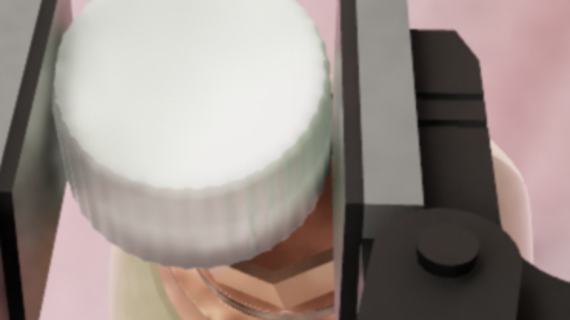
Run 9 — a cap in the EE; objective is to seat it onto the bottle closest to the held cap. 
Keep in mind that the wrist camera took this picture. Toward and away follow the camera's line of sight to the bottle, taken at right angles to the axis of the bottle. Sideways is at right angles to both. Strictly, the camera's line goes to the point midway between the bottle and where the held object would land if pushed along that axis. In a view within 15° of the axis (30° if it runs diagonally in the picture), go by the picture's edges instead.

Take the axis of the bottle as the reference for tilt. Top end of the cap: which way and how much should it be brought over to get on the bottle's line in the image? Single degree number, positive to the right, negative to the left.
-9.8°
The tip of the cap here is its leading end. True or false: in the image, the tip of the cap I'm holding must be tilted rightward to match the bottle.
True
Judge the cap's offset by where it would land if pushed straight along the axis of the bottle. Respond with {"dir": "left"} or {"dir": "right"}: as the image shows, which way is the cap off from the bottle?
{"dir": "left"}
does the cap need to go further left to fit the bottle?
no
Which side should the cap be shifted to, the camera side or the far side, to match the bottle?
The camera side, 3.1 mm.
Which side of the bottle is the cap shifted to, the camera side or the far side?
The far side, 3.1 mm.
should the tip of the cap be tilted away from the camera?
yes
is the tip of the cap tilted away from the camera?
no
